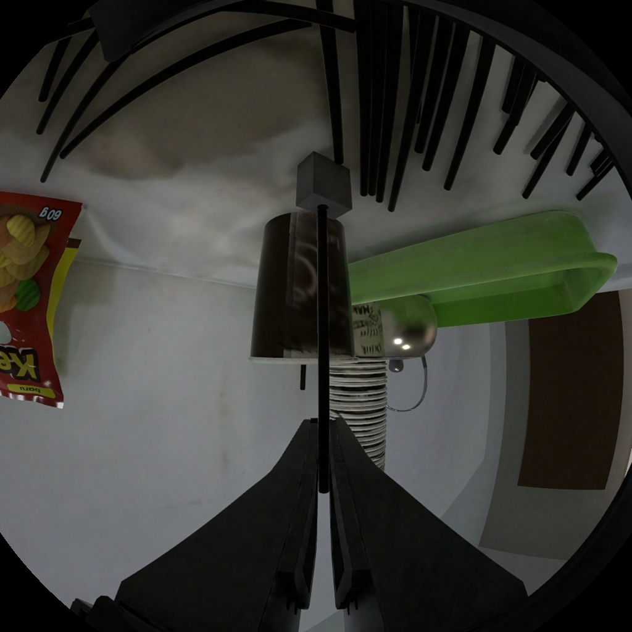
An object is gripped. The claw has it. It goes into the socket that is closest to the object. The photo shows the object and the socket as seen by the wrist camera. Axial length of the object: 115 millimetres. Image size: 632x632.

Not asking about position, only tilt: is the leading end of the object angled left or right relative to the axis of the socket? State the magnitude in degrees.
left, 1 degree
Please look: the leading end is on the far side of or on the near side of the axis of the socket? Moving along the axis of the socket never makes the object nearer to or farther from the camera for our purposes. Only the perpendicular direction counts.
far side
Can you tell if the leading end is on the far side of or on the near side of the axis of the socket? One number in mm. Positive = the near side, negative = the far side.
-3
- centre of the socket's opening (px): [322, 207]
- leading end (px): [321, 211]
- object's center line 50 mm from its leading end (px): [323, 329]
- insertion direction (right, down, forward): [0.00, -0.99, 0.14]
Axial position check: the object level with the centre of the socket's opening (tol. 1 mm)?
yes
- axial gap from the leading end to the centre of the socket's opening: 1 mm
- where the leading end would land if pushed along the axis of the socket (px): [321, 210]
